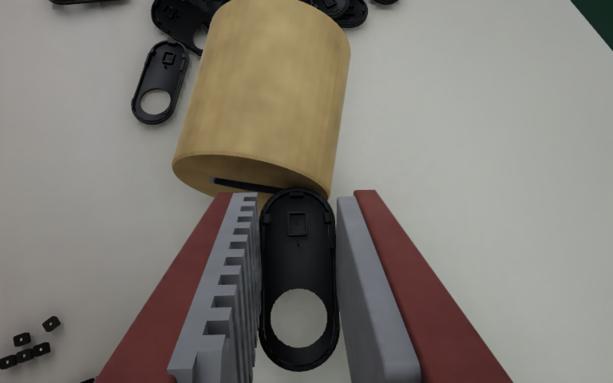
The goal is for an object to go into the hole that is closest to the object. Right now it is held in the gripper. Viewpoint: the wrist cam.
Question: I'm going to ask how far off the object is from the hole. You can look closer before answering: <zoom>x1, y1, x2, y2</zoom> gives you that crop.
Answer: <zoom>150, 43, 490, 383</zoom>
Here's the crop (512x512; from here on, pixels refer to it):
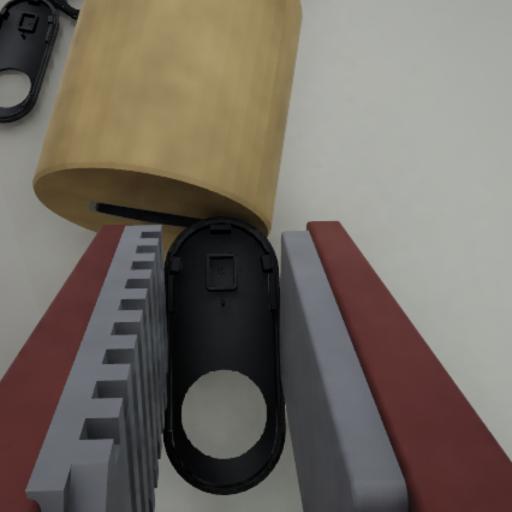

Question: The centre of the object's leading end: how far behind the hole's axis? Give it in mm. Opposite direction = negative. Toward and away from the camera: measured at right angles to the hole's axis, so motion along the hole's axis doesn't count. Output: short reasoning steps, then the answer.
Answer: Leading end at [220, 216], hole at [152, 217]
Gap along the axis ≈ 0.2 mm
Pushed straight in, it lands at [220, 214]
Its miss has a component of 15.2 px toward the viewer
Scale that way ≈ 2.37 px/mm
Offset = 15.2 / 2.37 = 6.4 mm
=> -6.4

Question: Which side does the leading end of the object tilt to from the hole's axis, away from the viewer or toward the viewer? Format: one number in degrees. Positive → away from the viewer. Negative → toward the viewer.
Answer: -2

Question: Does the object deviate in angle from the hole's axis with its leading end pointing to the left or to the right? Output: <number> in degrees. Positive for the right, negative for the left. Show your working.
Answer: Leading end at [220, 216]
30 mm back along its center line: [224, 469]
If it were straight, that would be at [176, 467]
The difference has a component of 49.0 px to the right
At about 8.83 px/mm, that's 49.0 / 8.83 = 5.5 mm
Its rear end leans asin(5.5 / 30) = 11° that way, so its leading end points to the left
=> -11

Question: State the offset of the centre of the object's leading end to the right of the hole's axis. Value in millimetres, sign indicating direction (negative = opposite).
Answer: 8.6

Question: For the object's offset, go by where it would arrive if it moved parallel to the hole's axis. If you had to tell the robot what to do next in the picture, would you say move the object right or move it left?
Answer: I'd say move it left.

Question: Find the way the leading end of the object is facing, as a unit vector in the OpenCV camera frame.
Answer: [-0.02, -0.97, 0.26]
